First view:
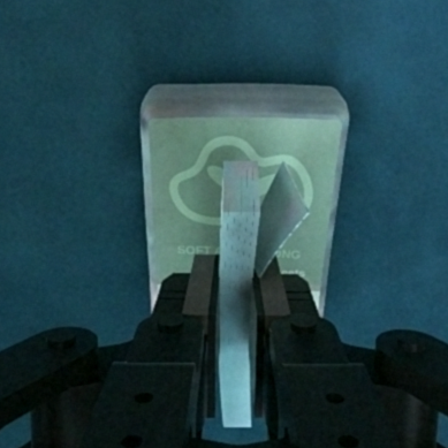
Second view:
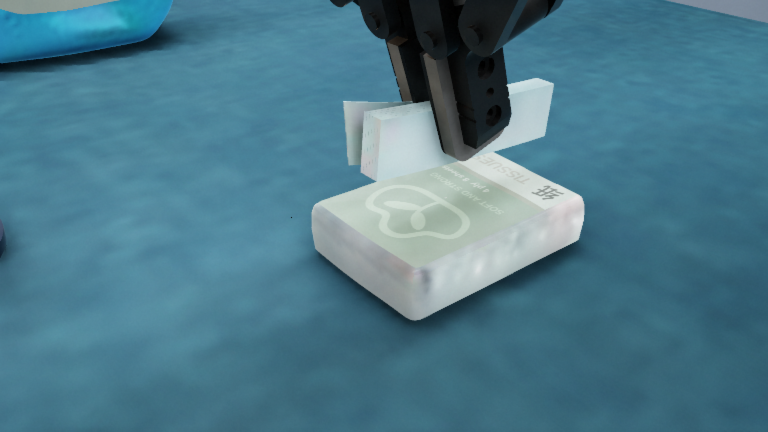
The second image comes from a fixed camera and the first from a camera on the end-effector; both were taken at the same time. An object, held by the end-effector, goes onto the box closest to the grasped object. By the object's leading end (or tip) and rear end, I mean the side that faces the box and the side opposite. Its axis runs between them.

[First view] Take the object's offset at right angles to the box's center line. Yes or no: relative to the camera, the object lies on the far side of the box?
Yes
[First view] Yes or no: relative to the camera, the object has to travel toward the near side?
Yes
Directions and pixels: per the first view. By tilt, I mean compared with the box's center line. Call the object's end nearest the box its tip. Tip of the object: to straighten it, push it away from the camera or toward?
Away
